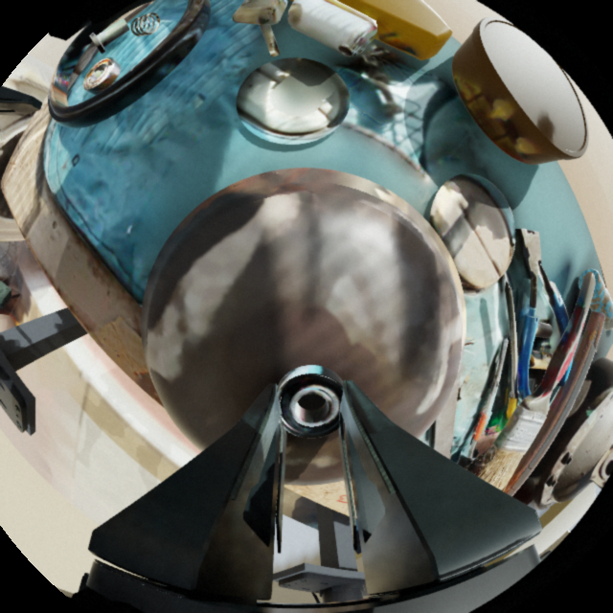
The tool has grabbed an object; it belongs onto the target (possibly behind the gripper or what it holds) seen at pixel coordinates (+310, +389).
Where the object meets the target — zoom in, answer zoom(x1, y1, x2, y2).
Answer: zoom(170, 240, 490, 560)
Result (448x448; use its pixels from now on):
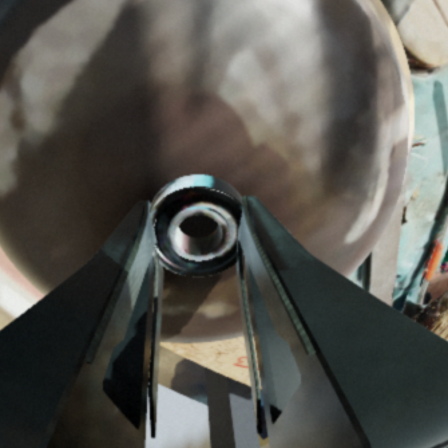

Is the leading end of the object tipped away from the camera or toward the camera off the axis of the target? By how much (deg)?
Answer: Away, 5°

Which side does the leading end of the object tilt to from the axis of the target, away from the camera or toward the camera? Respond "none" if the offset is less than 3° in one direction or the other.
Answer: Away
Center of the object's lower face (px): [197, 219]
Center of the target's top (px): [196, 209]
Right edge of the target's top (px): [324, 194]
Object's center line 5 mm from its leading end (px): [198, 228]
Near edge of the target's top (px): [186, 77]
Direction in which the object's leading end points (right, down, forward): [-0.01, -0.14, 0.99]
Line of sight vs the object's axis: 28°
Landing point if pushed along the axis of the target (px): [197, 213]
